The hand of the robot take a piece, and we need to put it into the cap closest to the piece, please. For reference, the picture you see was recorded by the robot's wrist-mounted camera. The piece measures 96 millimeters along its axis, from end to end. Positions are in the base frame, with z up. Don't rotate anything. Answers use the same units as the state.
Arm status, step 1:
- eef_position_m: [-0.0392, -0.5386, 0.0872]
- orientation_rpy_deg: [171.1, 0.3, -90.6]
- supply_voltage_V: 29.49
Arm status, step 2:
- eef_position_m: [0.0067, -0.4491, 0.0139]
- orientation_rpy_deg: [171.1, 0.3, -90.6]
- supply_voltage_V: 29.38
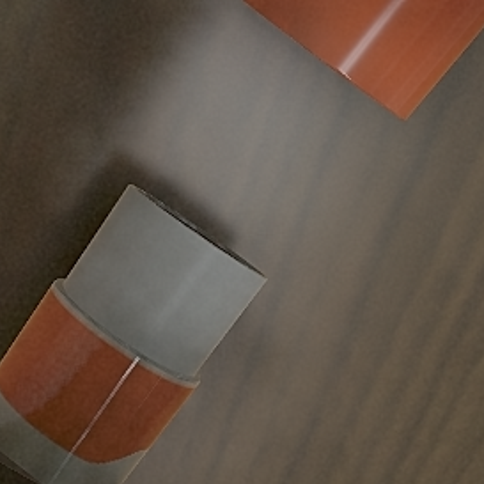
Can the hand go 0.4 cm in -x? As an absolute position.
[0.0027, -0.4491, 0.0139]
